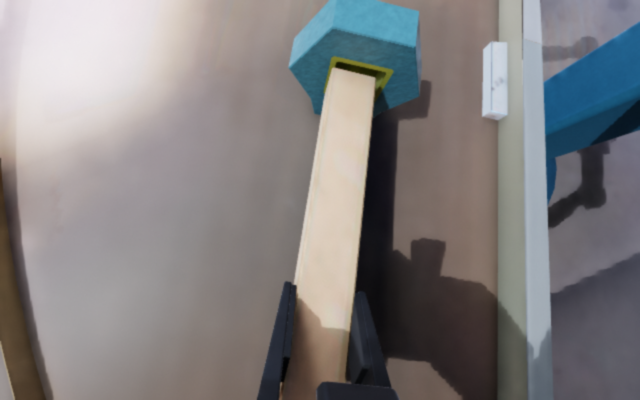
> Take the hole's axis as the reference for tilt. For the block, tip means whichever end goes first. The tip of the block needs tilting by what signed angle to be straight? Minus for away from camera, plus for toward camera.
+5°
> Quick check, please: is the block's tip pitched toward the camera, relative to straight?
No
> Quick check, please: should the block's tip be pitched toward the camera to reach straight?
Yes
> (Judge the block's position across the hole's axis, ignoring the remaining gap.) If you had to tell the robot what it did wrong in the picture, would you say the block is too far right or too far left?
I'd say it's too far left.
